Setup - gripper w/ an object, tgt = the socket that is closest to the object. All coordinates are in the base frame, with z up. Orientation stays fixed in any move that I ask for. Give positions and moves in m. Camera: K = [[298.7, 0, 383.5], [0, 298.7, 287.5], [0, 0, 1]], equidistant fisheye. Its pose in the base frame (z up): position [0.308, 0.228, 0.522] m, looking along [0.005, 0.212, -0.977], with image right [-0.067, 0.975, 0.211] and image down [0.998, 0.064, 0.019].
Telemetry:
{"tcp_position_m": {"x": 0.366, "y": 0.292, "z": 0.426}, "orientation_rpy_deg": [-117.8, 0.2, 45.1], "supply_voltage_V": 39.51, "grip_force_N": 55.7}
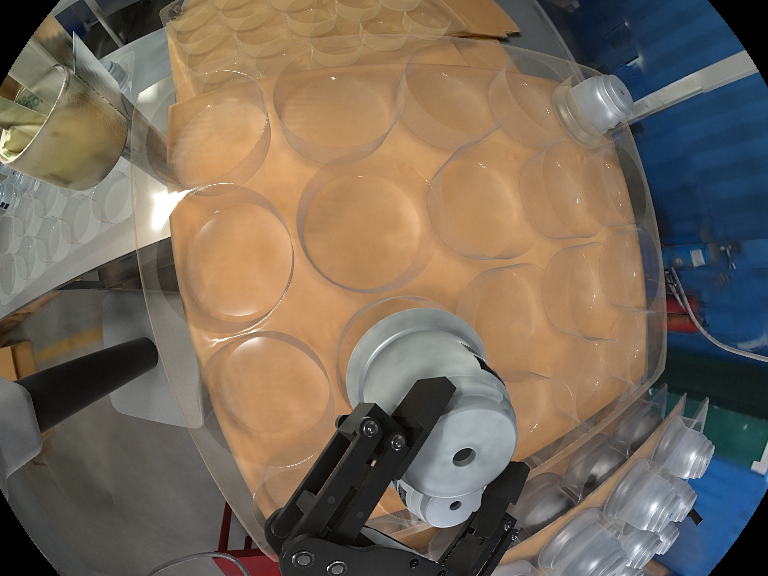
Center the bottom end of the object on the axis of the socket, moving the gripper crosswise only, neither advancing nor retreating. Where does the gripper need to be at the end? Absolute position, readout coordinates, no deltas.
{"x": 0.365, "y": 0.292, "z": 0.426}
